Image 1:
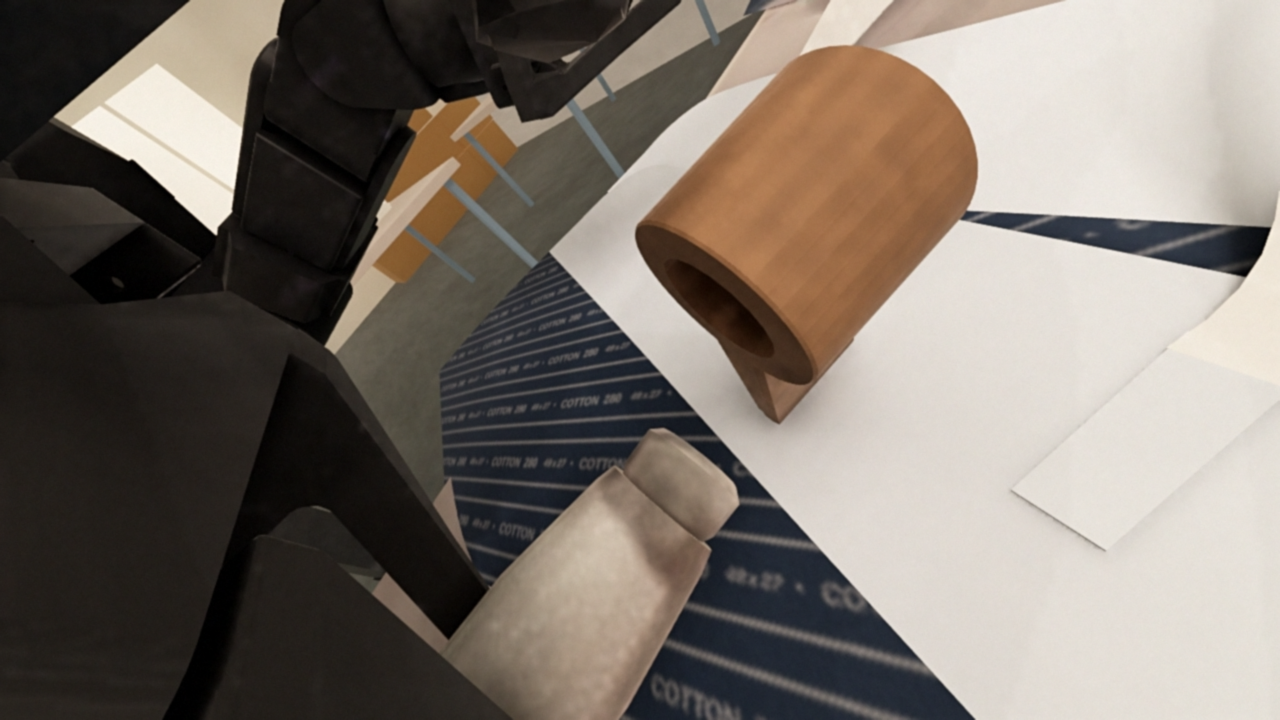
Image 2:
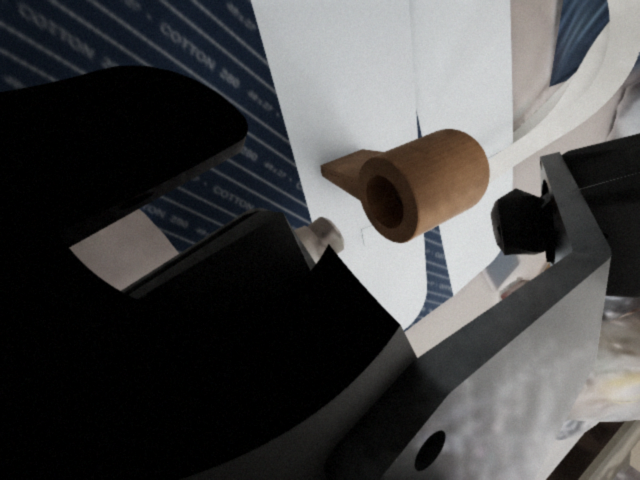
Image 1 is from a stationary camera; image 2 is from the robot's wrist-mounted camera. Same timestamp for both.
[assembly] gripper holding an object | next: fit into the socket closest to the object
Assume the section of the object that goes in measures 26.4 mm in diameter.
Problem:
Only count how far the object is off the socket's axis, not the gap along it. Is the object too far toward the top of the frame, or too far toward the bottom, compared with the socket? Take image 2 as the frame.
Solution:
Too far toward the bottom
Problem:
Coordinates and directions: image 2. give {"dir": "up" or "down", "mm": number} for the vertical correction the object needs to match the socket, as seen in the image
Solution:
{"dir": "up", "mm": 2.9}
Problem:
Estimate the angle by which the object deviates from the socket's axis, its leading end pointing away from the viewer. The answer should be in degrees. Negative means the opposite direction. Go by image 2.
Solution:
1
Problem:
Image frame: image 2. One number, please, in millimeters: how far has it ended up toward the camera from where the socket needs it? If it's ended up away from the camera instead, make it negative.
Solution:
-17.6 mm
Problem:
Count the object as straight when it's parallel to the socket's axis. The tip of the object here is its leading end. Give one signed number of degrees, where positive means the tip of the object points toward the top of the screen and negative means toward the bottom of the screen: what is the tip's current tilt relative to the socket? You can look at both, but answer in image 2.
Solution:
10
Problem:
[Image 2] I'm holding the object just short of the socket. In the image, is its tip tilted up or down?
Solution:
Up
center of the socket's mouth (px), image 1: (716,310)
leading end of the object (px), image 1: (697,457)
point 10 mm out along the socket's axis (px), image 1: (682,347)
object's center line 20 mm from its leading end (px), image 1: (635,539)
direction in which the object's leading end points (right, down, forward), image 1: [0.64, -0.75, 0.20]
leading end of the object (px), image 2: (333,231)
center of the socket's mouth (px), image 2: (382,202)
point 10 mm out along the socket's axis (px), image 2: (366,210)
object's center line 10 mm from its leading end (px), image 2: (319,241)
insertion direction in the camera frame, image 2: [0.89, -0.42, 0.20]
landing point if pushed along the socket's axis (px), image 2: (369,215)
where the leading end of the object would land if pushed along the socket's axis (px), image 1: (776,370)
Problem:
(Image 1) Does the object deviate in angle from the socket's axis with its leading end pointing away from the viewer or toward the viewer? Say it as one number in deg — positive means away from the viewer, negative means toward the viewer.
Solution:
9
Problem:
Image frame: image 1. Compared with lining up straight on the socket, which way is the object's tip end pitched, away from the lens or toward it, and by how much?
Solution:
Away from the lens, 9°
